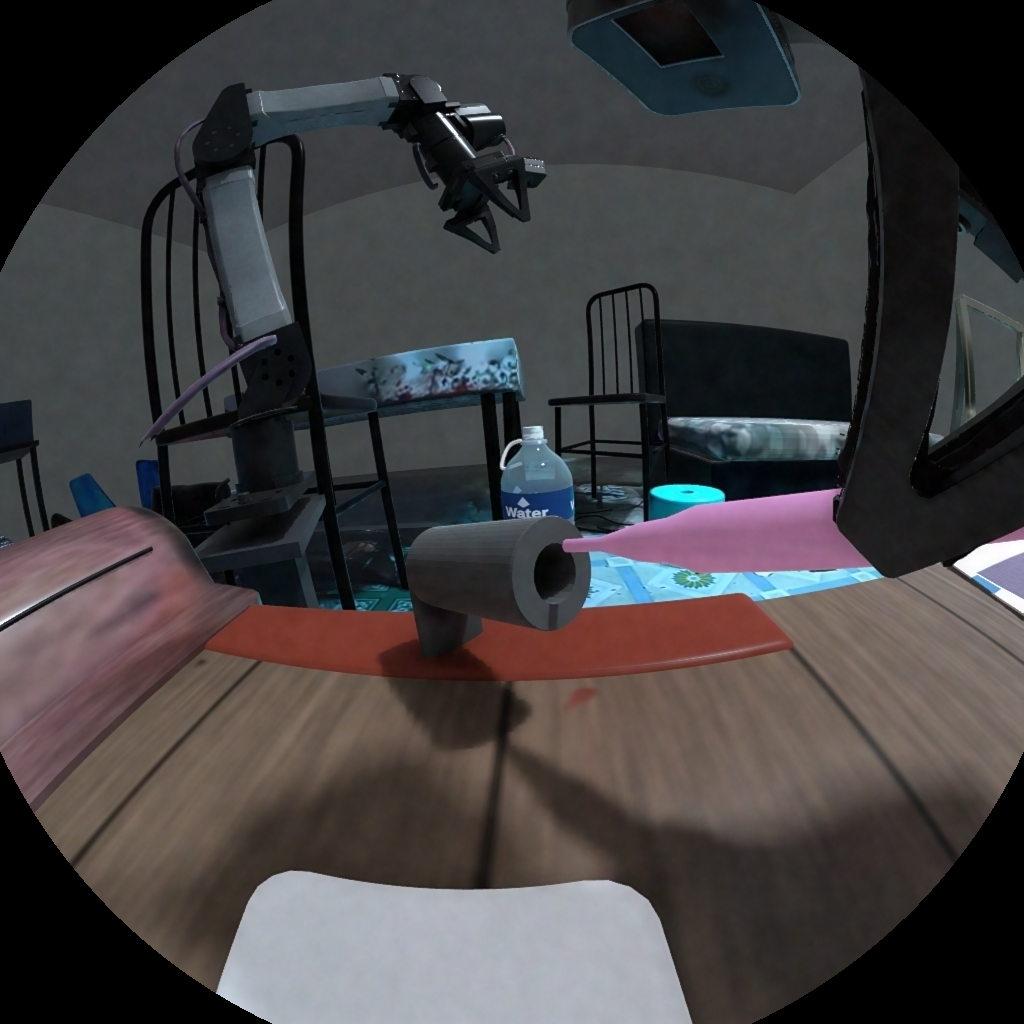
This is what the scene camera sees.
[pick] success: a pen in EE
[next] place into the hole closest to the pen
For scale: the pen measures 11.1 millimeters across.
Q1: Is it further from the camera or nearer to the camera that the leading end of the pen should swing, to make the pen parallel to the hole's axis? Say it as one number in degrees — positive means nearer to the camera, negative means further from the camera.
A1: 0

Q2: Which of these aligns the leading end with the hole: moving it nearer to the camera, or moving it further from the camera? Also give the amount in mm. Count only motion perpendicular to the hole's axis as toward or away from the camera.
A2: Nearer, 0.8 mm

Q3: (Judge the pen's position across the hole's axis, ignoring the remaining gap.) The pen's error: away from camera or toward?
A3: Away from the camera.

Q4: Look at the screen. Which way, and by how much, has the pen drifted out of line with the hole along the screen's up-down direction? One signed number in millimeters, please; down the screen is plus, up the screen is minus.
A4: -5.9 mm

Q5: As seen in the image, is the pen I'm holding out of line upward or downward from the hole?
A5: upward

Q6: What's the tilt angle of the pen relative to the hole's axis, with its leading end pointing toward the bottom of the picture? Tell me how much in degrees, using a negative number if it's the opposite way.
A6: 1

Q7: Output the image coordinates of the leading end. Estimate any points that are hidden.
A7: [566, 545]

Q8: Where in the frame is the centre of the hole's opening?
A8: [555, 573]

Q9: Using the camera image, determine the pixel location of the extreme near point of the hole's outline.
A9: [533, 574]

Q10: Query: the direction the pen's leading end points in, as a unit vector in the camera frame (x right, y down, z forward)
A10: [-0.64, 0.09, 0.76]

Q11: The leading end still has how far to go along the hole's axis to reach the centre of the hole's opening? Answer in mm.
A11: 2.3 mm

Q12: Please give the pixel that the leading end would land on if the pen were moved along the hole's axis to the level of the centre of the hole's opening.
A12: [559, 545]
